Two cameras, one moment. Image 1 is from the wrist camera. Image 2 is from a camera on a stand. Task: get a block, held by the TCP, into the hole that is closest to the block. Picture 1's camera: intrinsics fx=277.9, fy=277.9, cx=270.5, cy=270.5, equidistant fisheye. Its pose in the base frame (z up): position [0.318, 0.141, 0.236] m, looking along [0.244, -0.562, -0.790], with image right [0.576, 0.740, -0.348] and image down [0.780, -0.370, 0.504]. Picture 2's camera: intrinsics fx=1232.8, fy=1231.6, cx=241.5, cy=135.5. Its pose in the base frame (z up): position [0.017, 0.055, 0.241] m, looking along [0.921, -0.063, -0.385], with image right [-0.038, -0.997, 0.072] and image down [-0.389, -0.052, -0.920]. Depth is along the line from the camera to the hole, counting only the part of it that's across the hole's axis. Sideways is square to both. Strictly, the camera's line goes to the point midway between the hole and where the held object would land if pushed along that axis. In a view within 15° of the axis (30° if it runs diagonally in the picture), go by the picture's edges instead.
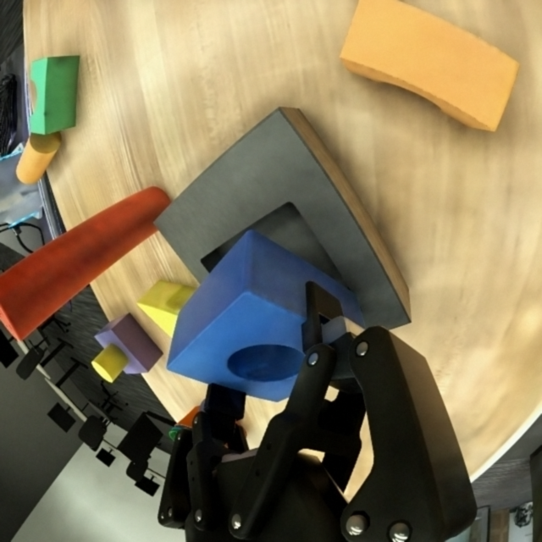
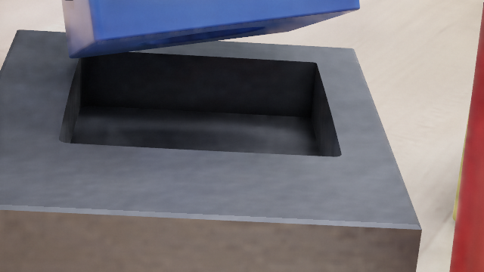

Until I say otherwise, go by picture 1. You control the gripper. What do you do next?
Tilt the block's tail end 24 degrees to the left, pivoting on its leading end. Twist it 12 degrees clockwise, as seen from its tail end. Then push it straight in.
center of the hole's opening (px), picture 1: x=276, y=285
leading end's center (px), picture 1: x=265, y=305
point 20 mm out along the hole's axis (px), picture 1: x=265, y=305
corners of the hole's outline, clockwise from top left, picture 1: x=198, y=260, x=290, y=198, x=365, y=313, x=267, y=344
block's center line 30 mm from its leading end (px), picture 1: x=266, y=351
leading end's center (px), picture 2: x=204, y=36
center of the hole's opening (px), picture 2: x=200, y=98
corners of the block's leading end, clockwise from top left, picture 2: x=66, y=59, x=93, y=41, x=364, y=8, x=289, y=31
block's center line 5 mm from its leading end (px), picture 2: x=201, y=19
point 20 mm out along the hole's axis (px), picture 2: x=204, y=36
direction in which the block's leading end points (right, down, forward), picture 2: [0.14, 0.99, 0.03]
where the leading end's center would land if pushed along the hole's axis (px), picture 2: x=200, y=97
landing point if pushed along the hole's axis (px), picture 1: x=277, y=286
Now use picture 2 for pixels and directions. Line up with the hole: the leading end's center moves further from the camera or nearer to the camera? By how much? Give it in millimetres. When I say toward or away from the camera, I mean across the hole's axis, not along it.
nearer, 0.7 mm
